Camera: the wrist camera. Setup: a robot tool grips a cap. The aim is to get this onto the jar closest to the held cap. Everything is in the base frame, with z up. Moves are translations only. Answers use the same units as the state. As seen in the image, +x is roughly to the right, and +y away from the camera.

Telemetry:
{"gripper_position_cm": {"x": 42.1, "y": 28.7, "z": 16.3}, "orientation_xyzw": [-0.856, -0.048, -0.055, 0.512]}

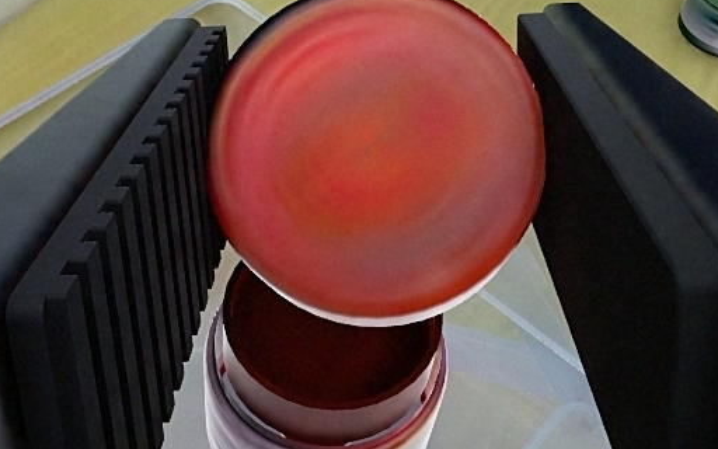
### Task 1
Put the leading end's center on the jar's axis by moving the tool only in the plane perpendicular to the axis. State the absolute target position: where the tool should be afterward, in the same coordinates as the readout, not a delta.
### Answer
{"x": 41.9, "y": 28.7, "z": 16.3}
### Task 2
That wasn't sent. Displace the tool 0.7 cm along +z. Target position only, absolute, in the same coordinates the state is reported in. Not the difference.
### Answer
{"x": 42.1, "y": 28.7, "z": 17.0}
